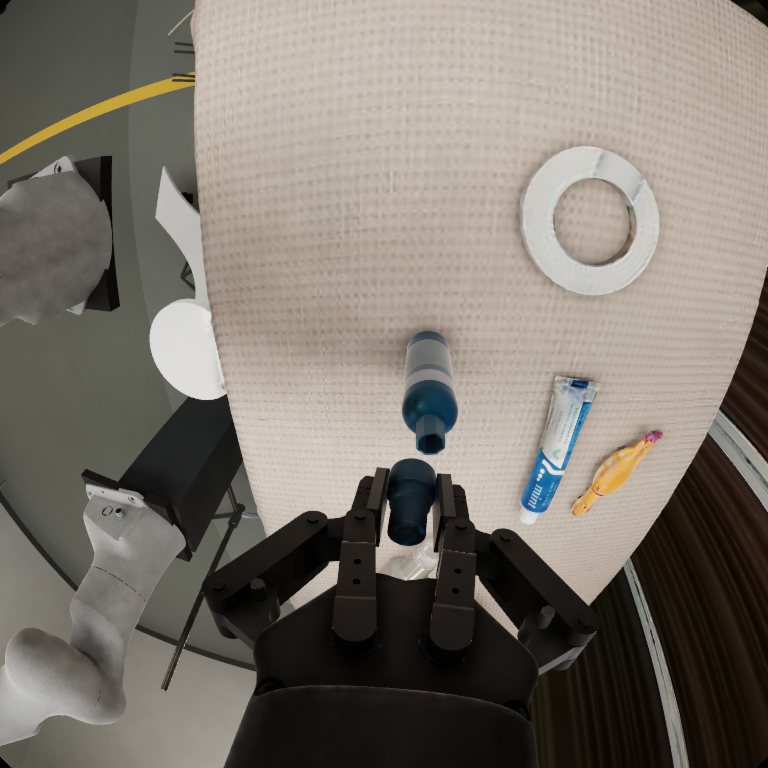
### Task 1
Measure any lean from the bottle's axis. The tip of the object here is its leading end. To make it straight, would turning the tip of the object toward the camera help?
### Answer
Yes

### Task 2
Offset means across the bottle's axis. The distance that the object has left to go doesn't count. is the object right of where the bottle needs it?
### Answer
no

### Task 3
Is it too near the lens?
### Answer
Yes
